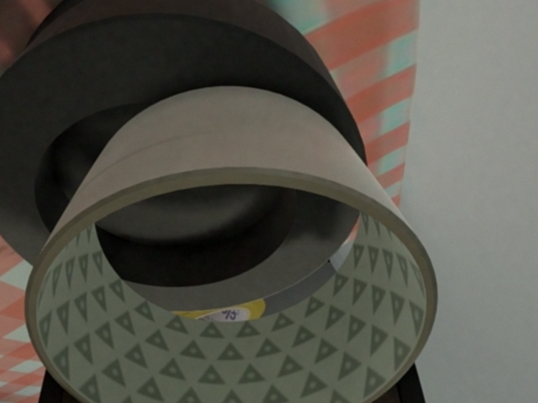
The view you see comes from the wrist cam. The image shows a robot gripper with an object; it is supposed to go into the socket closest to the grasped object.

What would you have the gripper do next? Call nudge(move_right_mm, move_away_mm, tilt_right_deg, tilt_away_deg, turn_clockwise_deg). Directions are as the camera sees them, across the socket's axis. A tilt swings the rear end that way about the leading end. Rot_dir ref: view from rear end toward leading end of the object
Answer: nudge(-19.3, 9.2, 2, 15, 0)
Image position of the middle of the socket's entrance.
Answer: [162, 217]
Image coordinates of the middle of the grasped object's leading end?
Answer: [227, 230]
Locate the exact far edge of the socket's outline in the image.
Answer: [167, 287]
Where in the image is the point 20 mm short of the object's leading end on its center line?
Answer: [230, 278]
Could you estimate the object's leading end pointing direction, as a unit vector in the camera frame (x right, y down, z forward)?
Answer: [0.00, -0.56, 0.83]
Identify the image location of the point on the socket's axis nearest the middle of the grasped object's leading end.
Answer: [159, 248]
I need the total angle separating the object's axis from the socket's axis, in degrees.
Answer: 15.5
